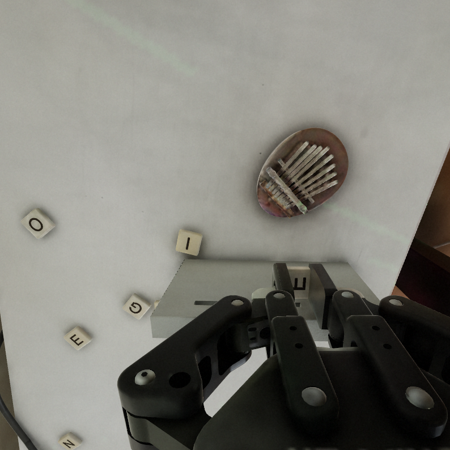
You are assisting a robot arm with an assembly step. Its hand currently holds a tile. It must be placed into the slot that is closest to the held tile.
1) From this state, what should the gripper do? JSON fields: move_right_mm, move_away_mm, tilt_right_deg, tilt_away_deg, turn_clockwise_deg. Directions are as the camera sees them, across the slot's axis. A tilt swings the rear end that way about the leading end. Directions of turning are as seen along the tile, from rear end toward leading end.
{"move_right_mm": -5.3, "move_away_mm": 3.9, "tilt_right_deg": 1, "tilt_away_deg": -1, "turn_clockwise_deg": 0}
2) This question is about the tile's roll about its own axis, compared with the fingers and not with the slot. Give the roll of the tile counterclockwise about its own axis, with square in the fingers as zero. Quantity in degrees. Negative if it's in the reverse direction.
-1
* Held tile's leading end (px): (294, 297)
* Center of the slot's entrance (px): (285, 304)
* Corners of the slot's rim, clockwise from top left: (269, 302), (300, 302), (301, 307), (269, 306)
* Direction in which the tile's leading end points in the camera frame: [0.00, 0.95, 0.33]
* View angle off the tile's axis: 62 degrees
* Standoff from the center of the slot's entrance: 8.0 mm
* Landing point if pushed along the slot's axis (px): (293, 308)
